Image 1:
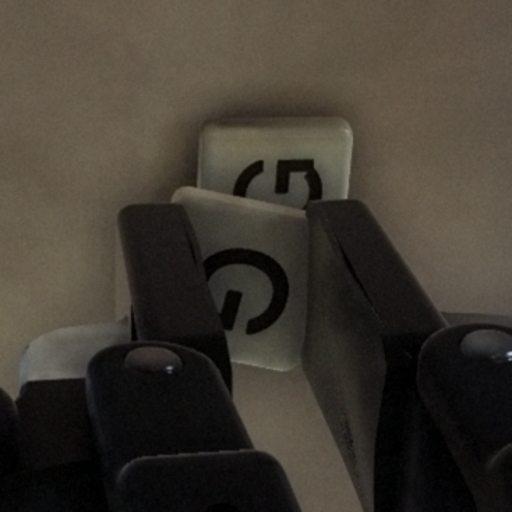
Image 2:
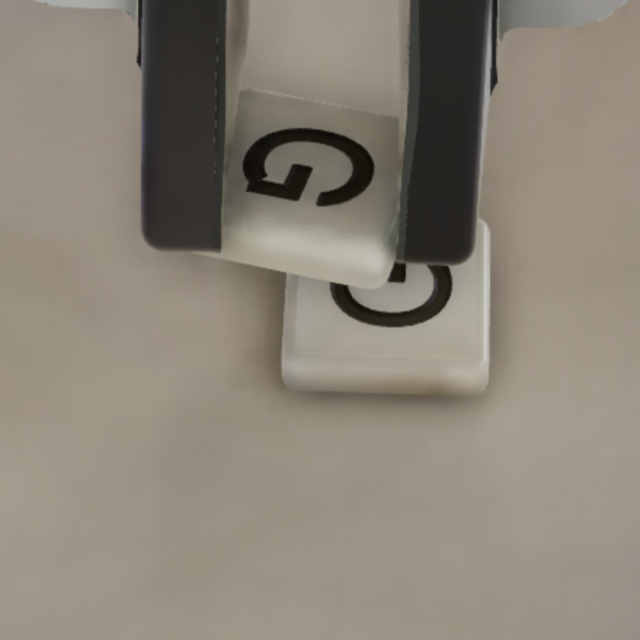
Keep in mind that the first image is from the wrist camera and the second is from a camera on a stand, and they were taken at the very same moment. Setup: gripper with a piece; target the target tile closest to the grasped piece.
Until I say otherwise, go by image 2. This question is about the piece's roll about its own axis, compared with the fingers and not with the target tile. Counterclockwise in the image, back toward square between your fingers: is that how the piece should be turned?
Yes

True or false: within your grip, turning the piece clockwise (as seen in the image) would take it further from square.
True

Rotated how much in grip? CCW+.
-14°

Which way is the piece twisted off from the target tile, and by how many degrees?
Clockwise, 14°

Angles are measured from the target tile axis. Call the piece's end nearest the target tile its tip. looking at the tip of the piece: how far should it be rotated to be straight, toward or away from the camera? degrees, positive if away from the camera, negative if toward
+10°

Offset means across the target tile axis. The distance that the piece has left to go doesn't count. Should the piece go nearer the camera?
No

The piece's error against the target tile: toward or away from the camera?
Toward

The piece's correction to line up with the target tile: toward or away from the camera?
Away

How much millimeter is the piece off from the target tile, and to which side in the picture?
7 mm to the left

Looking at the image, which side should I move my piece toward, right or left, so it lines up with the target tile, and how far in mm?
Right, 7 mm
